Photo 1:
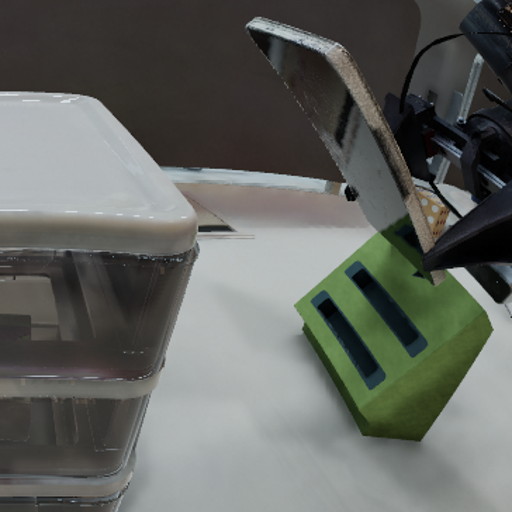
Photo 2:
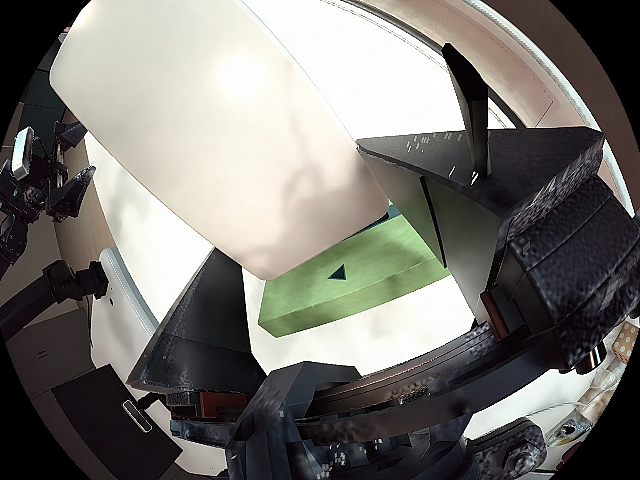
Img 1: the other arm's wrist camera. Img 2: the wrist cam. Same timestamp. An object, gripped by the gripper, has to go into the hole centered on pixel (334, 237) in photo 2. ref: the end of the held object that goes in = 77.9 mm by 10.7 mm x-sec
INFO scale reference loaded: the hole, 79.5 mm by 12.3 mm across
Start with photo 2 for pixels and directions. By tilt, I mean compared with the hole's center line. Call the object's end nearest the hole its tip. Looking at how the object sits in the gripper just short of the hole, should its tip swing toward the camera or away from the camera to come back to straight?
Its tip should swing 5° toward the camera.
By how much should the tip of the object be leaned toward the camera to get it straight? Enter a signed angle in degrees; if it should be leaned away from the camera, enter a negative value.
5°
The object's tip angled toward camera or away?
away
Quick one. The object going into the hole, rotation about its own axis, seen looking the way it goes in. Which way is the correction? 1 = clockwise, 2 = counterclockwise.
1
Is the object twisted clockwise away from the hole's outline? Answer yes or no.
No
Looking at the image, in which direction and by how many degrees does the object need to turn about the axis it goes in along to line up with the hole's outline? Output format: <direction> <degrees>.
clockwise 2
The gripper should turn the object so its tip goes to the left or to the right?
So the tip goes to the left.
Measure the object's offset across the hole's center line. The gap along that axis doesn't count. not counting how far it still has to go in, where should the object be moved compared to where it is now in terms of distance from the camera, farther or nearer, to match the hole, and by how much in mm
farther, 34.9 mm
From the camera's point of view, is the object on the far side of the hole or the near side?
The near side
